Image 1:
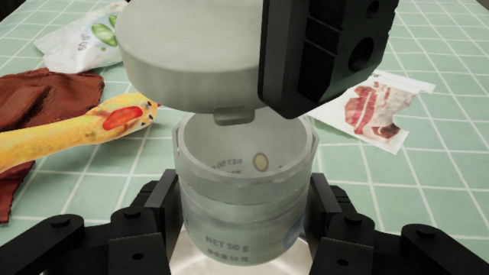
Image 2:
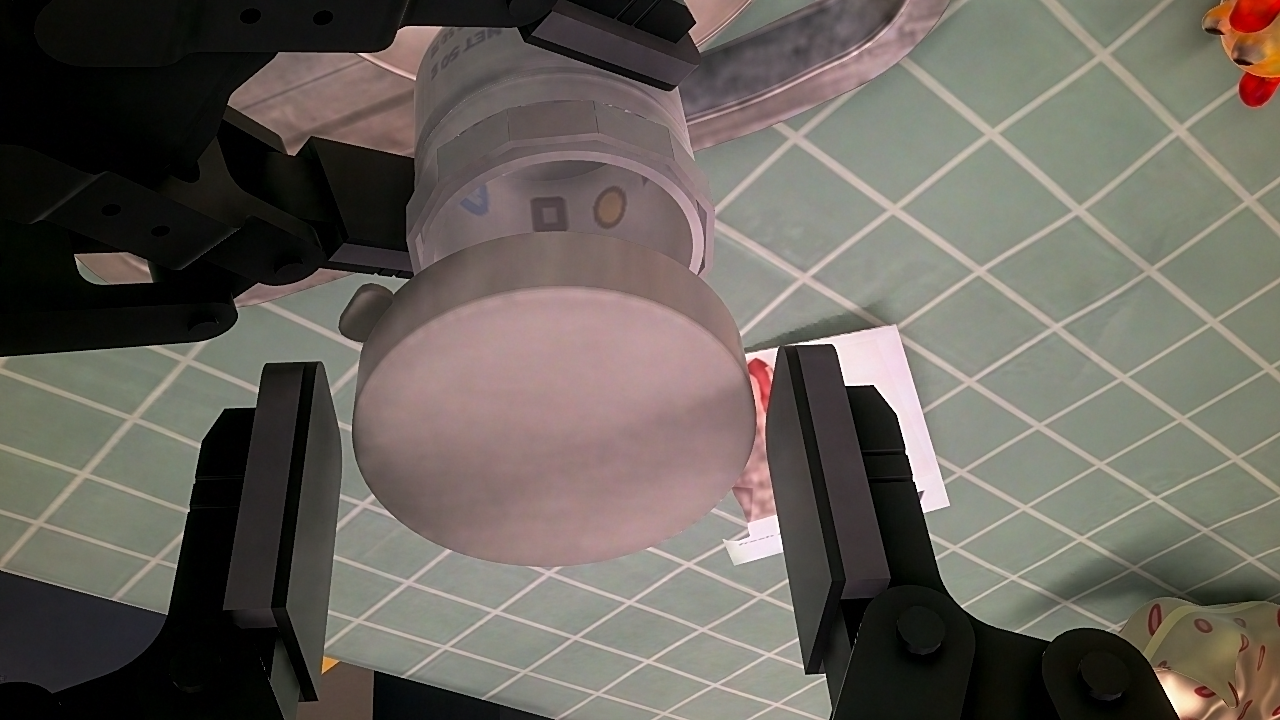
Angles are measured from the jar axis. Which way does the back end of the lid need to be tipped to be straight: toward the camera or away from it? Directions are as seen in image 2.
The back end needs to be tipped away from the camera.

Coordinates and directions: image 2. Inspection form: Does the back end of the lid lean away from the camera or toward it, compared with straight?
The back end leans 6° toward the camera.

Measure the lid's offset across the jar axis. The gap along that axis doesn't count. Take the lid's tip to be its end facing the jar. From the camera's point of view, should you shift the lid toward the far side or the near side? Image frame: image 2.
The far side

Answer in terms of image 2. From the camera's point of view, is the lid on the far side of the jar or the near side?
The near side

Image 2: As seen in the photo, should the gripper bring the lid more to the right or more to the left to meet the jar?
It should bring it more to the right.

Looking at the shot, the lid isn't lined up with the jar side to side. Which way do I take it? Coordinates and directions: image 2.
Right
